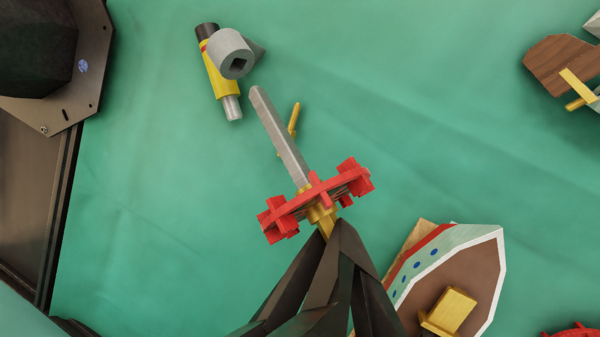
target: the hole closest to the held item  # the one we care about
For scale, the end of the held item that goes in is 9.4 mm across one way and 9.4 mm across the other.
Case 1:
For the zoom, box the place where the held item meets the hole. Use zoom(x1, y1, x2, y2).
zoom(200, 50, 300, 150)
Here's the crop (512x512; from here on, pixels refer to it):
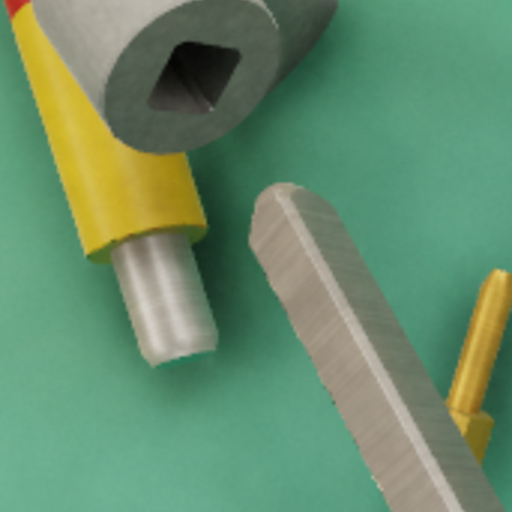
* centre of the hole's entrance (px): (194, 79)
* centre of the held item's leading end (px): (277, 199)
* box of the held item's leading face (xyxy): [249, 176, 304, 221]
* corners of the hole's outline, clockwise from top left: (178, 39), (245, 50), (209, 115), (143, 108)
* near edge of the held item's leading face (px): (265, 183)
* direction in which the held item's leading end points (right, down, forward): [-0.46, -0.84, 0.29]
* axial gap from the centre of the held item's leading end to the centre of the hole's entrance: 23.2 mm
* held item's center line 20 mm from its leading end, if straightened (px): (357, 314)
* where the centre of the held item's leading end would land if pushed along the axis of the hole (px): (188, 72)

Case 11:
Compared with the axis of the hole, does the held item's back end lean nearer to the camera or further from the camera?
nearer

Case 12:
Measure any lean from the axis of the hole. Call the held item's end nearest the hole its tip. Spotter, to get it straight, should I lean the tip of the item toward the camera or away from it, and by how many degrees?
Toward the camera, 4°

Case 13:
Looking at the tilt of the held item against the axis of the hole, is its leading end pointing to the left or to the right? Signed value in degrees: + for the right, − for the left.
5
